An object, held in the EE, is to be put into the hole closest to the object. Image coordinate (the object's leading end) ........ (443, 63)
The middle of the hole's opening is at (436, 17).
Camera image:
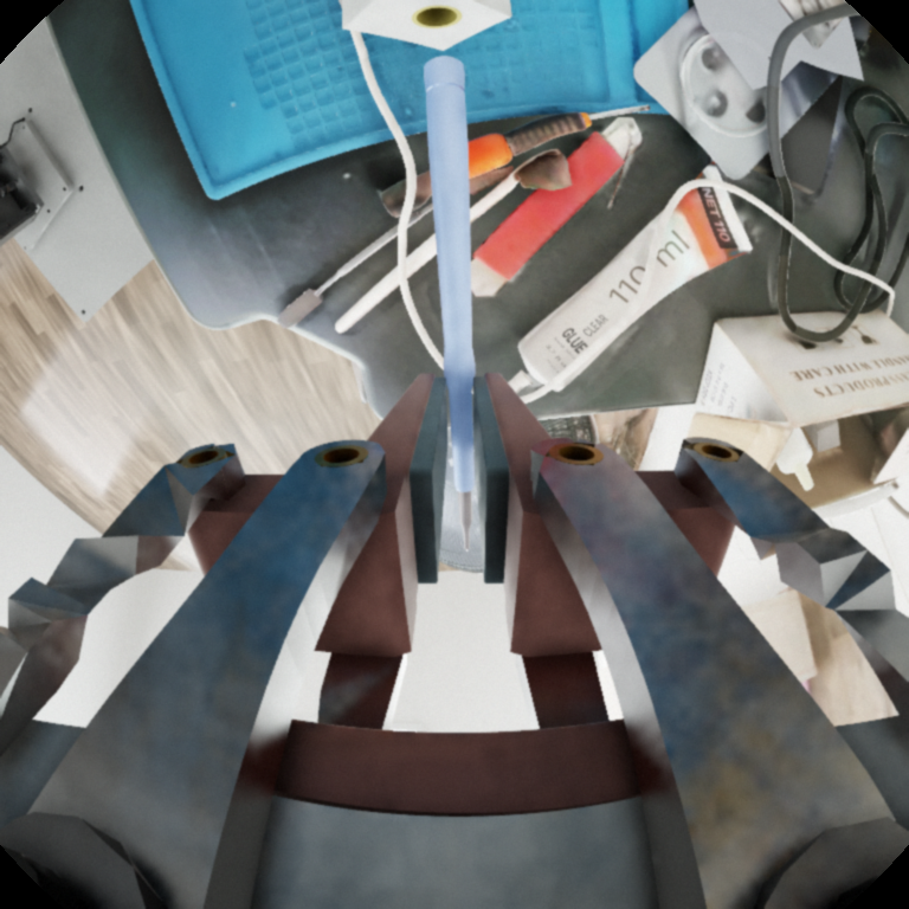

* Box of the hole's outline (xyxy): [416, 7, 457, 26]
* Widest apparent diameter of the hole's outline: 41 px
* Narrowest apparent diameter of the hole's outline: 19 px
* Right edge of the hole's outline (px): (457, 16)
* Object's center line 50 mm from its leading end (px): (452, 218)
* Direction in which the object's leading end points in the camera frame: [-0.05, -0.94, -0.33]
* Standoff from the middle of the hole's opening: 20.2 mm
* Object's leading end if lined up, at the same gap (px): (440, 68)
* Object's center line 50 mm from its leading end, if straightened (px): (453, 222)
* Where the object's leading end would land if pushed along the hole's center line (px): (439, 11)

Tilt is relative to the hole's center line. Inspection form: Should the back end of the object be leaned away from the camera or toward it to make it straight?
The back end should be leaned 8° away from the camera.

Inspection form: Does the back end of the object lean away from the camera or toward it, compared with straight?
The back end leans 8° toward the camera.

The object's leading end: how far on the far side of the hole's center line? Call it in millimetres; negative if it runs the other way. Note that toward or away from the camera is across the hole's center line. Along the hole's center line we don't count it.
-3.2

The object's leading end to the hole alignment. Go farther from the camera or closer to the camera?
Farther

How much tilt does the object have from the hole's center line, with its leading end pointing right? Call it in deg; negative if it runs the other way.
0
